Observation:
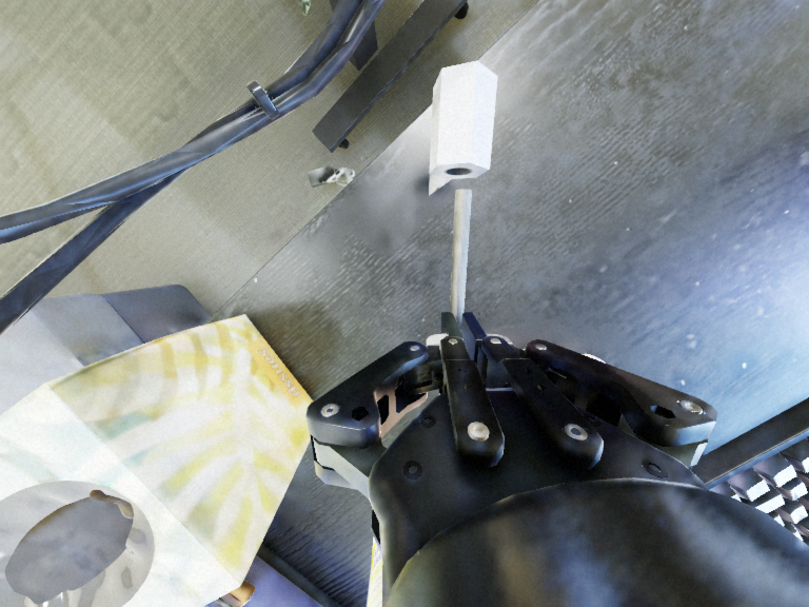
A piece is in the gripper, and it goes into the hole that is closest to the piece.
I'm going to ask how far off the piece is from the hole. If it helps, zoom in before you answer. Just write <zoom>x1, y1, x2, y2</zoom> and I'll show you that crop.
<zoom>410, 150, 520, 260</zoom>
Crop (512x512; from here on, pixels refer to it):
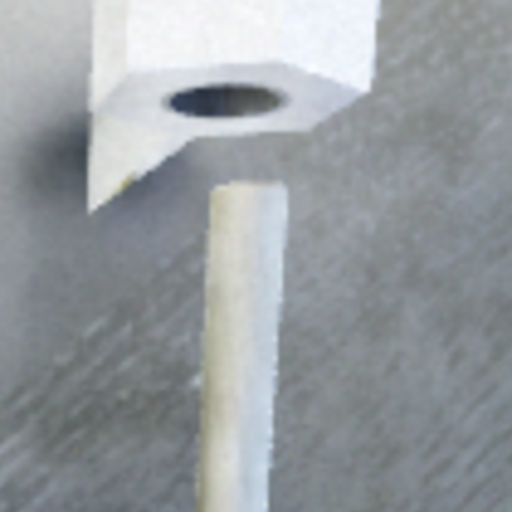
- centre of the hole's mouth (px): (224, 102)
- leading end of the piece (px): (249, 185)
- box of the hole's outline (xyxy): [168, 85, 281, 117]
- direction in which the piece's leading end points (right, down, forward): [-0.01, -0.94, -0.35]

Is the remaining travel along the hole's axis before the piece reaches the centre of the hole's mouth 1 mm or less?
no
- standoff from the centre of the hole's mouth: 0.0102 m
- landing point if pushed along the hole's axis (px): (255, 89)
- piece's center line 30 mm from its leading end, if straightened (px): (230, 452)

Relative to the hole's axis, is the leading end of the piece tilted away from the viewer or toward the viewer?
toward

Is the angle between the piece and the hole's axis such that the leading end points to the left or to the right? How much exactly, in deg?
left, 1°

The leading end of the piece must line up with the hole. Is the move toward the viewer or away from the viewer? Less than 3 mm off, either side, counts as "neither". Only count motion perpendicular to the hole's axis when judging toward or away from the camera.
away

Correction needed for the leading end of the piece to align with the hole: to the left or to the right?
left

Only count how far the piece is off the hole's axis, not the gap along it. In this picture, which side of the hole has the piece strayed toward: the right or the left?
It has strayed toward the right.
